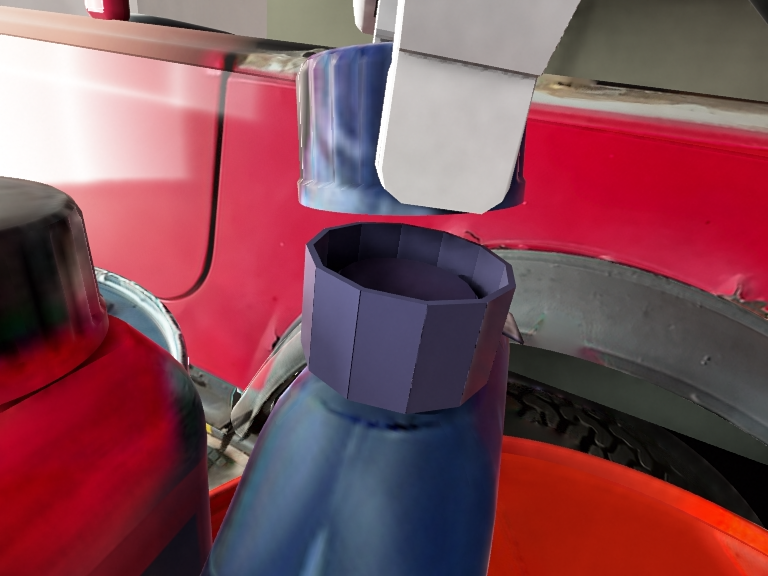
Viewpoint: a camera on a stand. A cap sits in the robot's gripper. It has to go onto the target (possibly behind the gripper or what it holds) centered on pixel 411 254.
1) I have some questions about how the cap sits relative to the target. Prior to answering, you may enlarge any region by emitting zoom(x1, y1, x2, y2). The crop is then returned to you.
zoom(180, 30, 620, 470)
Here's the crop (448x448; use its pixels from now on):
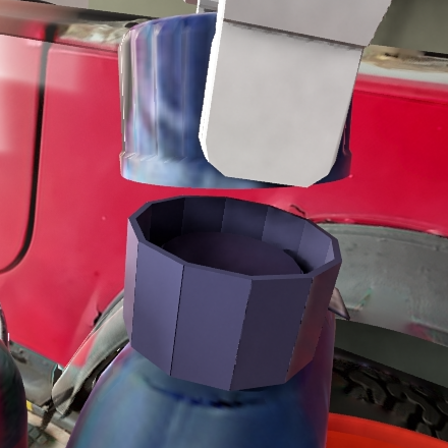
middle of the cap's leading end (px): [233, 170]
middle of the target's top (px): [236, 228]
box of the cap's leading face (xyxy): [121, 159, 349, 188]
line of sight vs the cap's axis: 83°
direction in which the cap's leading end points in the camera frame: [0.01, 0.94, 0.33]
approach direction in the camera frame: [-0.13, 0.89, 0.43]
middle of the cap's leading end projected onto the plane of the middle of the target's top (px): [227, 207]
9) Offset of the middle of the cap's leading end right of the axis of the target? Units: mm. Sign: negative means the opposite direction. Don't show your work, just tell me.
-2.5
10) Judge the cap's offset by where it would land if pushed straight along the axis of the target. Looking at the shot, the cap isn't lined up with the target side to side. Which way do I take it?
Right
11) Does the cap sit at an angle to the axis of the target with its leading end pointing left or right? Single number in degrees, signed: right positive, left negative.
+9
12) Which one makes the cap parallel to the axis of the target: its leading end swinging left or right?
left
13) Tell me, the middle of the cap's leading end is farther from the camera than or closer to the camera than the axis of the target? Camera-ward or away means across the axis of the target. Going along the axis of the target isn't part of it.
farther
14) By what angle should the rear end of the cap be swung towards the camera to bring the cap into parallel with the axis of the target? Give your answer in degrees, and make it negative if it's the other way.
+6
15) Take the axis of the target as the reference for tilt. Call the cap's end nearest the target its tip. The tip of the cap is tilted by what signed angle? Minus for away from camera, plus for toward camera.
+6°
